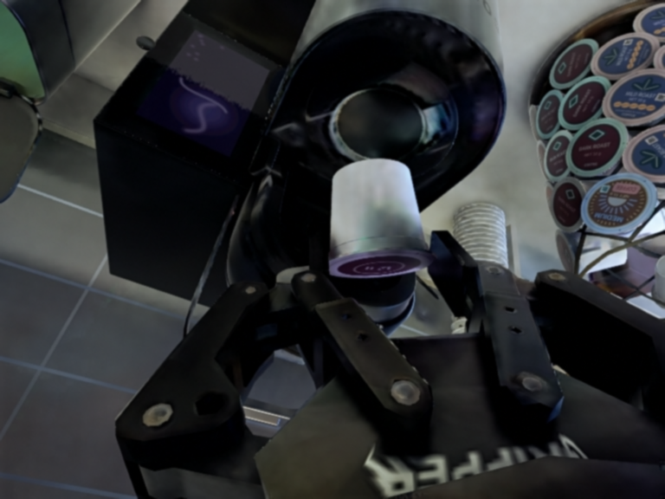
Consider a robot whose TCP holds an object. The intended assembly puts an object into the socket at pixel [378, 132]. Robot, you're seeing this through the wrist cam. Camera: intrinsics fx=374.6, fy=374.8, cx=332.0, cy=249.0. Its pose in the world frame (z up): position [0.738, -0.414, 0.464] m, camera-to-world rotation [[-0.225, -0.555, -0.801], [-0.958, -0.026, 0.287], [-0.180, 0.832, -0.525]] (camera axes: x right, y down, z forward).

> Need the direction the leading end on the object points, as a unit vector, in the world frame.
[0.32, 0.16, -0.93]
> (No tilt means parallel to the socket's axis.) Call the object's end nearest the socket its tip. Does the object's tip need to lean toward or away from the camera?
It needs to lean away from the camera.
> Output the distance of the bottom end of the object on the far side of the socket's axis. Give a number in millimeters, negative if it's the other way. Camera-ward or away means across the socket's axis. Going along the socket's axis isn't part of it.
-10
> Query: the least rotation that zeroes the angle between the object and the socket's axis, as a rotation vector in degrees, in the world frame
[-9, 19, 0]
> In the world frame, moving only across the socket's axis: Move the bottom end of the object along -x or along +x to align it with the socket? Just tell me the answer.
-x
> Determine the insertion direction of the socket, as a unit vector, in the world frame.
[0.00, 0.00, -1.00]
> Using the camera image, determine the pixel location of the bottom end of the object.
[370, 177]
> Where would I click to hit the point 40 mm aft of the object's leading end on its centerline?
[378, 257]
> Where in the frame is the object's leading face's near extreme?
[377, 157]
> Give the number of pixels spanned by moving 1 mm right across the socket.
1.8
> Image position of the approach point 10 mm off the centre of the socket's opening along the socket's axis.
[376, 144]
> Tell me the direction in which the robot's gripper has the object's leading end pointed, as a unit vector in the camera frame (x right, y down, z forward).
[-0.06, -0.96, 0.28]
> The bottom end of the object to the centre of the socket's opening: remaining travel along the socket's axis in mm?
44 mm
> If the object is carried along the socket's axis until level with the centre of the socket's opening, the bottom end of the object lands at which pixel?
[380, 117]
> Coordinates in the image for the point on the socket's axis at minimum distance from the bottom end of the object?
[368, 190]
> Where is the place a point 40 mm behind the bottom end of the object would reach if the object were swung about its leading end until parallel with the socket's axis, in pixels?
[358, 245]
